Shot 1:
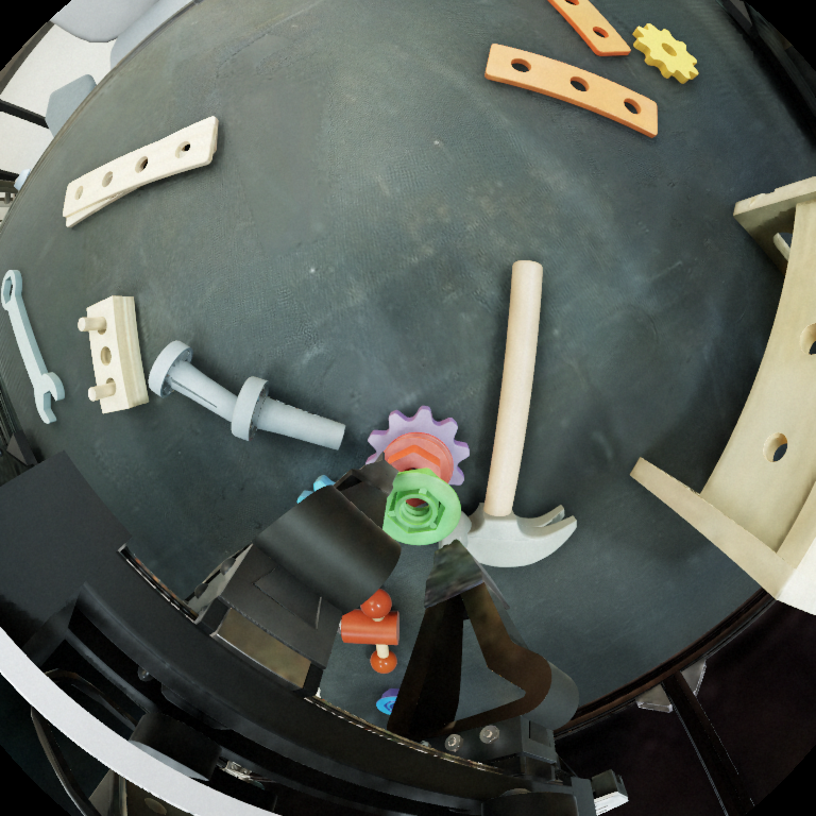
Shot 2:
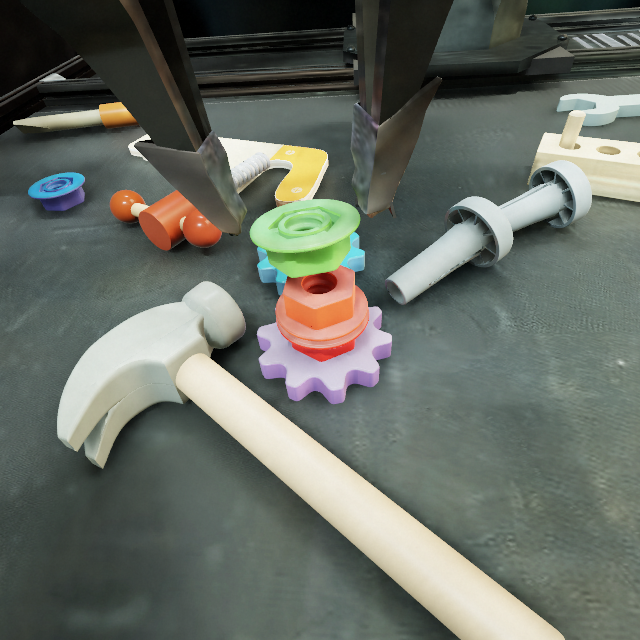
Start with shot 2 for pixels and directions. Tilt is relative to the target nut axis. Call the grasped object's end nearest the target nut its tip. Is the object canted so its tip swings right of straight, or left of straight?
Right

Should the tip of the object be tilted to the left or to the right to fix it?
The tip should be tilted to the left.

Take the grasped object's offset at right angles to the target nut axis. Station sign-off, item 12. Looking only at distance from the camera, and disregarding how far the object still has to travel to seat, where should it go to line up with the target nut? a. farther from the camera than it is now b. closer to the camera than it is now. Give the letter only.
a

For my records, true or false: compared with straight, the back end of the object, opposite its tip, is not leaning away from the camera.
False

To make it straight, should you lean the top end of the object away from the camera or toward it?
toward

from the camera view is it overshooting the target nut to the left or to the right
to the left
